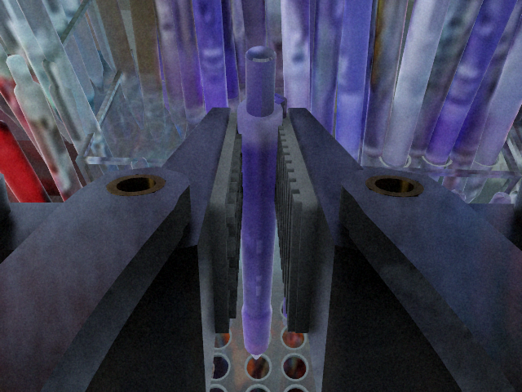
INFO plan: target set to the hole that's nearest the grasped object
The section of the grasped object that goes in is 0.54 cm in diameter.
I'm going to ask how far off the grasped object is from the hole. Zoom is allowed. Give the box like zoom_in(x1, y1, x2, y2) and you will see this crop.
zoom_in(230, 292, 330, 392)
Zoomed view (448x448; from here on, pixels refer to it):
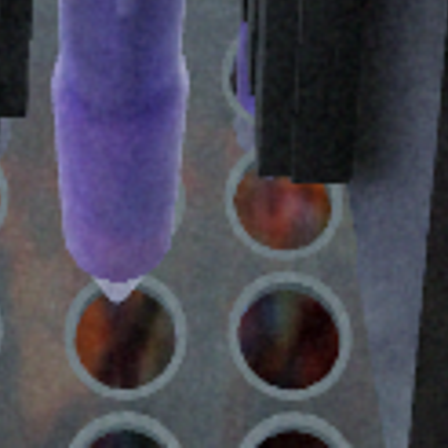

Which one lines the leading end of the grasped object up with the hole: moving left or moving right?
Right

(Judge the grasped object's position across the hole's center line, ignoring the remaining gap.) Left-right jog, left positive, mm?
-0.8 mm

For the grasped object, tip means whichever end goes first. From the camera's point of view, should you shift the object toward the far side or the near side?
The far side

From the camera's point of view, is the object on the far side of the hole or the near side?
The near side

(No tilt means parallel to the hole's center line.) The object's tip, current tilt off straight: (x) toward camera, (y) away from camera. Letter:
x

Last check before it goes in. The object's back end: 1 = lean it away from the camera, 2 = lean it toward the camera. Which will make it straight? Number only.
2
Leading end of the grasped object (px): (117, 296)
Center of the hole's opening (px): (125, 333)
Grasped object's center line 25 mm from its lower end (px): (118, 184)
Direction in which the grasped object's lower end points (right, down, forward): [-0.01, 0.69, 0.73]
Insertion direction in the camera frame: [0.00, 0.63, 0.78]
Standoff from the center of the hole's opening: 0.0240 m
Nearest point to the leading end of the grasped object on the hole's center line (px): (124, 260)
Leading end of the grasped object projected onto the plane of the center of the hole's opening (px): (119, 367)
